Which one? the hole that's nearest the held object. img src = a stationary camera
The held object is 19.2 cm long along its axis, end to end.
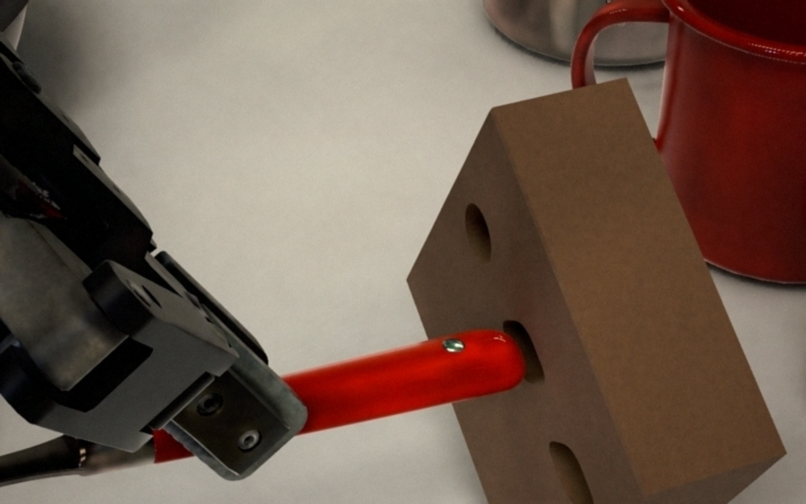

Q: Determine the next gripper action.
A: Tilt the held object's back end 8 deg to the far side, pivoting on its leading end. Then push it straight in.
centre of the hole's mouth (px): x=523, y=352
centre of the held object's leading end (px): x=517, y=353
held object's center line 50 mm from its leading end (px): x=309, y=404
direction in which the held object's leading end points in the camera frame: [0.88, -0.19, 0.44]
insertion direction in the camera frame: [0.93, -0.23, 0.30]
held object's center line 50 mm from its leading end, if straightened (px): x=300, y=411
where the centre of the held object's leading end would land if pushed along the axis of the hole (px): x=523, y=351
